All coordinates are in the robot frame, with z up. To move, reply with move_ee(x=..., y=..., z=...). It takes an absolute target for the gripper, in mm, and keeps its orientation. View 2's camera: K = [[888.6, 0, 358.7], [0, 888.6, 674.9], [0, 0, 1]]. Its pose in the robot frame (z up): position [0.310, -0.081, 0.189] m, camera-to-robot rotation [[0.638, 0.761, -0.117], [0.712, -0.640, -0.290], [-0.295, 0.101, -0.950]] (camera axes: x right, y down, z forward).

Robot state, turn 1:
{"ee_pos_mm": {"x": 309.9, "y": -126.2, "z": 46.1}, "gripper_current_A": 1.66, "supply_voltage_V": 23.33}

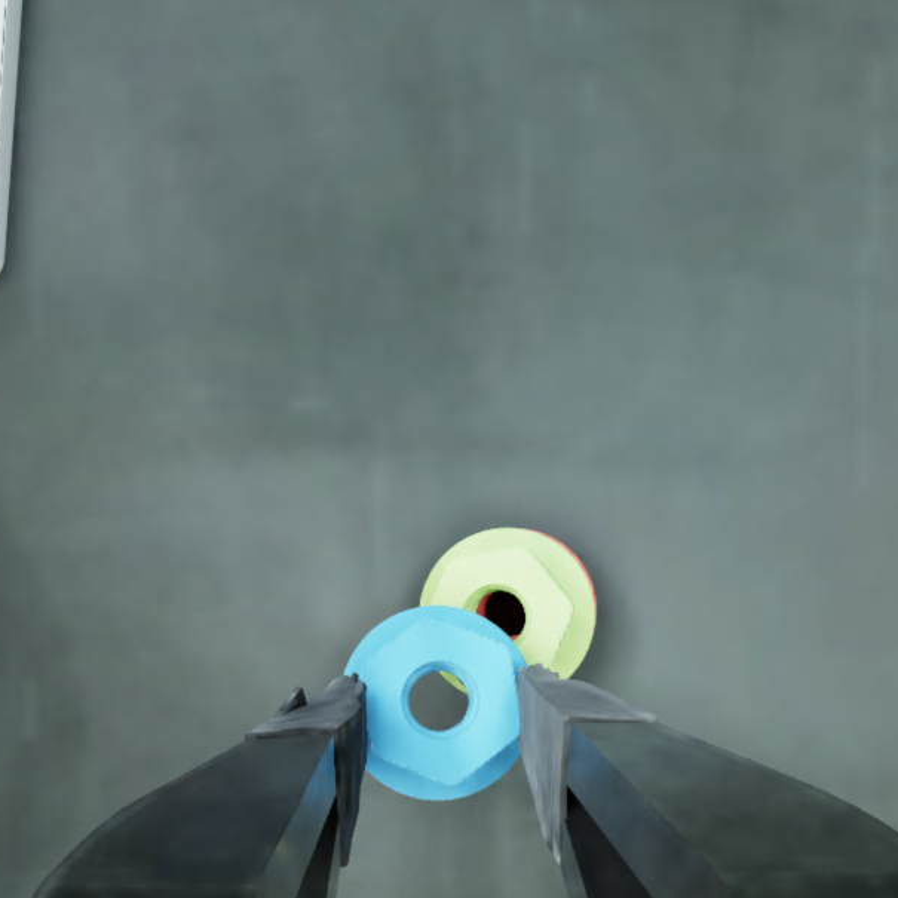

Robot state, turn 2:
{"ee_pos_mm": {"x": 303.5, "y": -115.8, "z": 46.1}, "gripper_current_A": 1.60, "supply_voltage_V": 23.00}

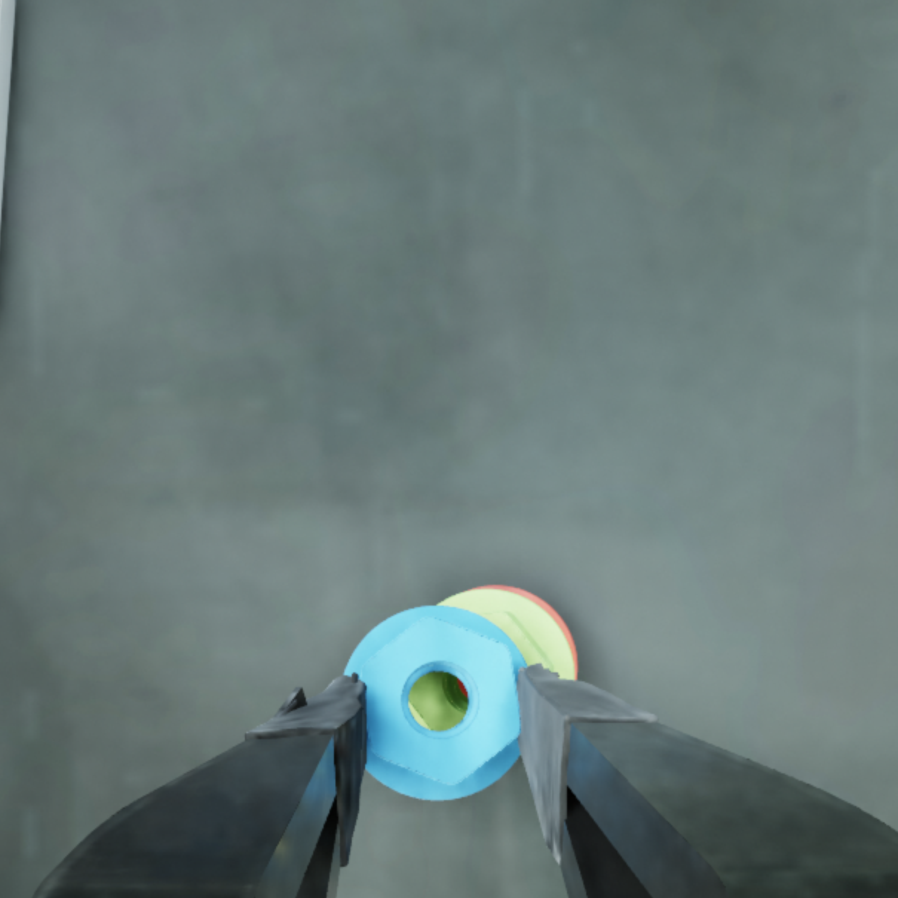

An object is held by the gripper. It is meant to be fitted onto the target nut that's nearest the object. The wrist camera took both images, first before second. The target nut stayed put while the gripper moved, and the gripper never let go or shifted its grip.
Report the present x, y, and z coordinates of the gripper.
{"x": 303.5, "y": -115.8, "z": 46.1}
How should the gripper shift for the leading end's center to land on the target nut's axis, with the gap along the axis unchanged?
move_ee(x=305.1, y=-110.1, z=46.1)
